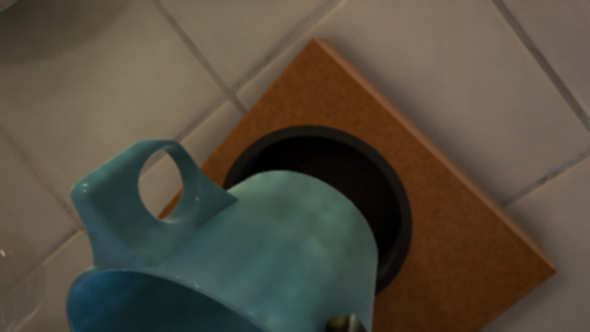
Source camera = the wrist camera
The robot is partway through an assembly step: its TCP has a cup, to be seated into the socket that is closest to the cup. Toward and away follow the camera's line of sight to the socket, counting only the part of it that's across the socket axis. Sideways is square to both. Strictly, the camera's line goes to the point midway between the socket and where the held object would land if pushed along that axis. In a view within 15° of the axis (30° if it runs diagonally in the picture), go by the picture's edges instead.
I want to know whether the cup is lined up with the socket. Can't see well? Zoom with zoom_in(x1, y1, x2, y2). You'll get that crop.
zoom_in(180, 32, 480, 332)
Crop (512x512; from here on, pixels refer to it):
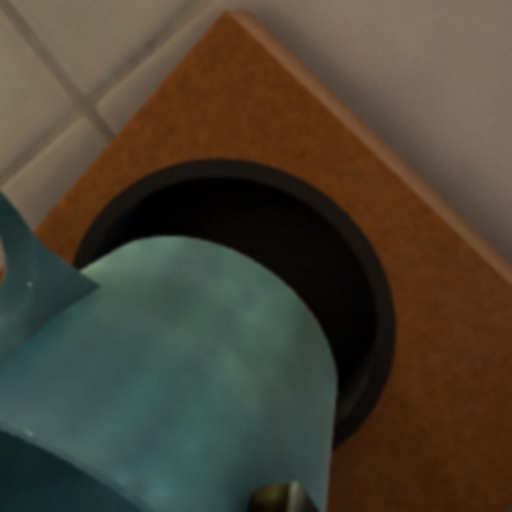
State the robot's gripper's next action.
Tilt the cup's rear end 23.0 degrees closer to the camera, pivoting on its leading end. Shift the cup 0.6 mm right. Then guide it straight in.
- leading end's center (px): (209, 345)
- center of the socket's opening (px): (224, 324)
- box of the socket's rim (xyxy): [82, 176, 377, 461]
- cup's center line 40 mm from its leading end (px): (125, 475)
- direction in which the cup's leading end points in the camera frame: [0.41, -0.53, 0.74]
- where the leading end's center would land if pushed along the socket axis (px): (221, 323)
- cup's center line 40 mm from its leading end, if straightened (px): (161, 424)
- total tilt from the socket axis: 23.1 degrees
